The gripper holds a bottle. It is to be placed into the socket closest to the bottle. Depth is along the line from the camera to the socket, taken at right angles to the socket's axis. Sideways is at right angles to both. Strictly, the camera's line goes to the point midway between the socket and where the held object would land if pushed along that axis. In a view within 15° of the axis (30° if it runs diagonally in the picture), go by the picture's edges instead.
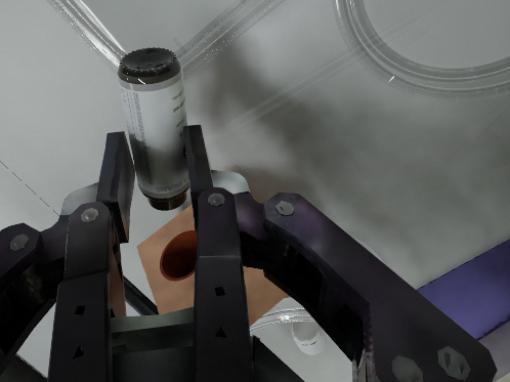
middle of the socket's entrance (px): (183, 254)
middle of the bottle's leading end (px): (167, 195)
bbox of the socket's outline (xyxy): [162, 232, 204, 278]
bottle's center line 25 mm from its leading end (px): (161, 153)
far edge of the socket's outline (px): (172, 241)
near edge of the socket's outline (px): (194, 269)
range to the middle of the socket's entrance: 21.1 cm
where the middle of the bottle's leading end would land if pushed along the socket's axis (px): (205, 243)
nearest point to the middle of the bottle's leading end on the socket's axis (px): (143, 208)
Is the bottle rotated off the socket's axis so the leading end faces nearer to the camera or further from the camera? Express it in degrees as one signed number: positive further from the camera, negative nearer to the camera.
14
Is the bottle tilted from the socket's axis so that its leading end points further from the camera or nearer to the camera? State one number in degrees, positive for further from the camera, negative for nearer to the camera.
14
